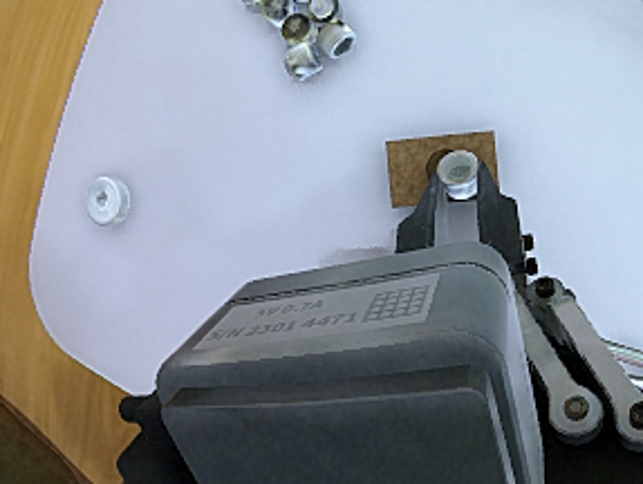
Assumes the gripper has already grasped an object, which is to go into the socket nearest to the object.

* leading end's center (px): (464, 184)
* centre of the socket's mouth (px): (446, 169)
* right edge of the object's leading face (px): (483, 182)
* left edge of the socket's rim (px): (425, 169)
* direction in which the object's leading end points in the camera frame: [0.25, 0.52, 0.82]
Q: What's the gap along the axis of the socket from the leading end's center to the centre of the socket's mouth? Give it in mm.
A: Can't tell exactly when looking along the axis: roughly 7 to 29 mm. A look from the side would settle it.
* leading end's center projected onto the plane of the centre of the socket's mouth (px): (465, 185)
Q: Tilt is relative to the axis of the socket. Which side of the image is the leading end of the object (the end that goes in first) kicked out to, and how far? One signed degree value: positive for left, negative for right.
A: -11°
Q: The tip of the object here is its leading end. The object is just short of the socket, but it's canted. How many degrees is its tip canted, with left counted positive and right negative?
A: -11°
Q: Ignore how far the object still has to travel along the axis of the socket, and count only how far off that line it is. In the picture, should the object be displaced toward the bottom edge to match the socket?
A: No
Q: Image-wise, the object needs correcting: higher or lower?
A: Higher
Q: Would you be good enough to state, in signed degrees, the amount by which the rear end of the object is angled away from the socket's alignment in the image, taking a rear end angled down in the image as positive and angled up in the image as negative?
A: -32°
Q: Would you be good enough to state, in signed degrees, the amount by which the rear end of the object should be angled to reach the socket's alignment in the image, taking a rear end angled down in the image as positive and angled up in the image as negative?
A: +32°
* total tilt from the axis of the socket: 34°
